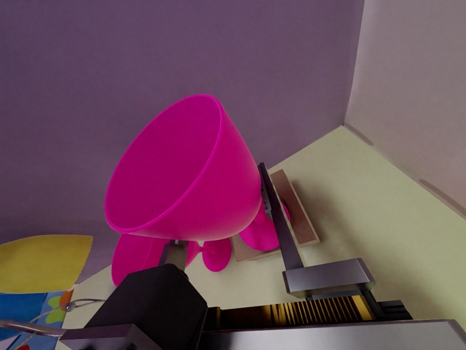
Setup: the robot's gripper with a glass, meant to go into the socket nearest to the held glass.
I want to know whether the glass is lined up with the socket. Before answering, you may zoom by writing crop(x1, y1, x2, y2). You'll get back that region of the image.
crop(130, 120, 360, 350)
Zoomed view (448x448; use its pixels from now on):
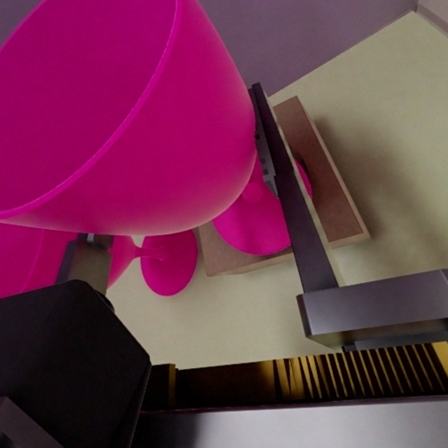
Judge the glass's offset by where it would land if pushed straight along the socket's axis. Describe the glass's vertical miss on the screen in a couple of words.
Too far down
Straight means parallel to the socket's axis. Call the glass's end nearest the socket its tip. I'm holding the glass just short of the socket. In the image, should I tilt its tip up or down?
Up
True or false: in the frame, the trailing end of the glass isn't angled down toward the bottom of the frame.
True
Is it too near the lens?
Yes
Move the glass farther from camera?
Yes
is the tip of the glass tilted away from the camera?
yes
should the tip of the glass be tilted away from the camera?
no
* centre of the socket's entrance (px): (257, 181)
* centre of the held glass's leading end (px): (255, 195)
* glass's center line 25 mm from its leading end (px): (243, 187)
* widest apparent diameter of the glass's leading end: 109 px
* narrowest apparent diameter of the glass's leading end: 103 px
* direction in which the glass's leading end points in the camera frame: [0.47, 0.45, 0.76]
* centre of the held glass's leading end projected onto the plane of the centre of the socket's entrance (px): (262, 198)
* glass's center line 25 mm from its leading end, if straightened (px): (241, 188)
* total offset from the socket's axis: 12.9 mm
